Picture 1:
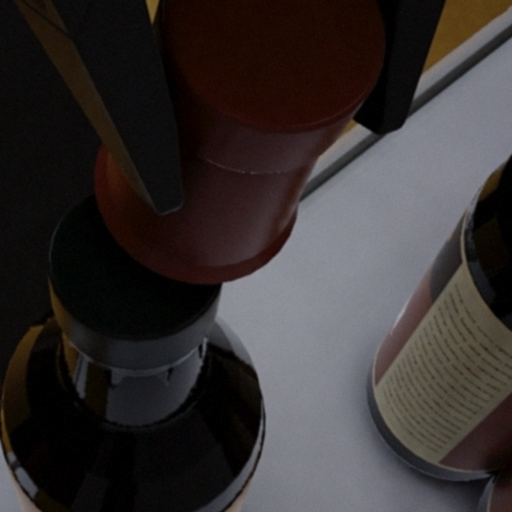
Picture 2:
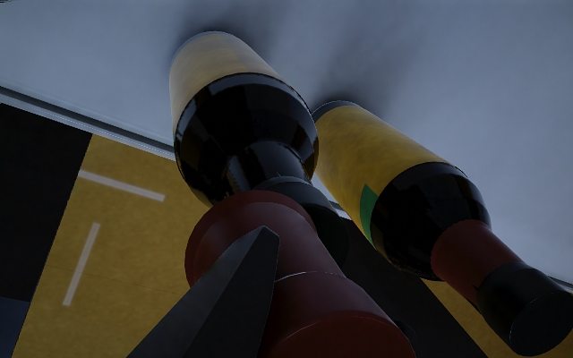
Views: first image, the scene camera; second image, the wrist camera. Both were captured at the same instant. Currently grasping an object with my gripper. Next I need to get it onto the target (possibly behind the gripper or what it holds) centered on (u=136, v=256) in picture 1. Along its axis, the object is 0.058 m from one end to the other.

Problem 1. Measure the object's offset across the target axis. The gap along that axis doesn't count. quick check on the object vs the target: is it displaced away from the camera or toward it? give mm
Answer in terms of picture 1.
away from the camera, 12.2 mm
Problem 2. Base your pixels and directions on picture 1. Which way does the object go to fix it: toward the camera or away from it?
Toward the camera, 12.2 mm.
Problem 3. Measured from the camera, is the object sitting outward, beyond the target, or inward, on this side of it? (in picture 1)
Outward
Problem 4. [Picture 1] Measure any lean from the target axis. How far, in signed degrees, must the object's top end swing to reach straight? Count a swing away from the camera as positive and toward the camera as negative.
+6°
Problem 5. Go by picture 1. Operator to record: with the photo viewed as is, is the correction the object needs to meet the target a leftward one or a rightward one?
Leftward
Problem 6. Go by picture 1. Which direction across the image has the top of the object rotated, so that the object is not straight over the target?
Right
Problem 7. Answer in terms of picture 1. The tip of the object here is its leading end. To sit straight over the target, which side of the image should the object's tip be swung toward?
Right
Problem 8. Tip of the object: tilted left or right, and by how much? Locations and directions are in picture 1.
Left by 8°
